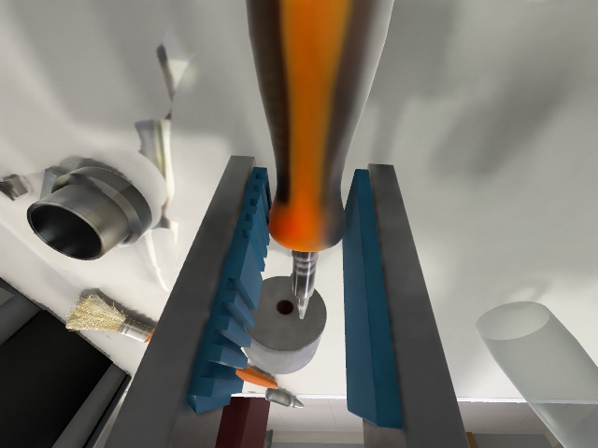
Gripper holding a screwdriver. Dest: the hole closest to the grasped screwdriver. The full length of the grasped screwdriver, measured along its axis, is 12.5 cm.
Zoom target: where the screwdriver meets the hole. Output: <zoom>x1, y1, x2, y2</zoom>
<zoom>250, 260, 380, 390</zoom>
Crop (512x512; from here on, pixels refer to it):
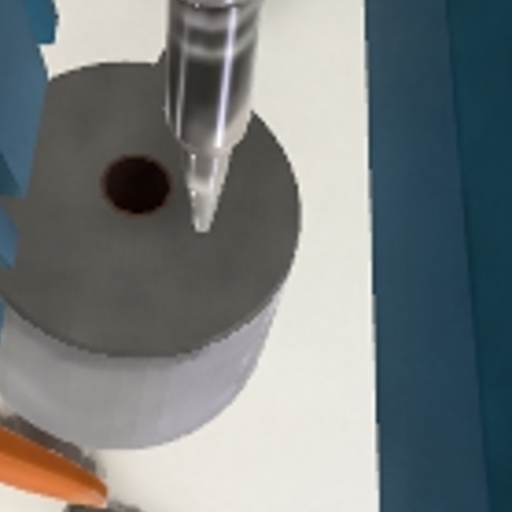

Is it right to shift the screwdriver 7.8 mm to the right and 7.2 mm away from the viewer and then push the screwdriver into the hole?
No. That move goes the wrong way. Swing the screwdriver's tail end 6 degrees to the right, pivoting on its leading end. Shift the screwdriver 7.8 mm to the left and 7.2 mm away from the viewer. Then guide it straight in.

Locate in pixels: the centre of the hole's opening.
[137, 184]

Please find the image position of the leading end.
[202, 225]

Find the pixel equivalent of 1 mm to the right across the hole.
8.7

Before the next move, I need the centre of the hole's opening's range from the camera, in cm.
11.0 cm

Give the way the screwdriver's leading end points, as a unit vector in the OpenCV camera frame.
[-0.02, 0.82, 0.56]

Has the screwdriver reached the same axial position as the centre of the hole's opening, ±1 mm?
no

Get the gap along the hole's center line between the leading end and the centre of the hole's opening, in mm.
5.6 mm

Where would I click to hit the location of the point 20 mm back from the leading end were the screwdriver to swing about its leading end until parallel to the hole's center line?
[232, 95]

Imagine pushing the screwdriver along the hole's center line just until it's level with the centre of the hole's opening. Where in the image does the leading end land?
[194, 256]
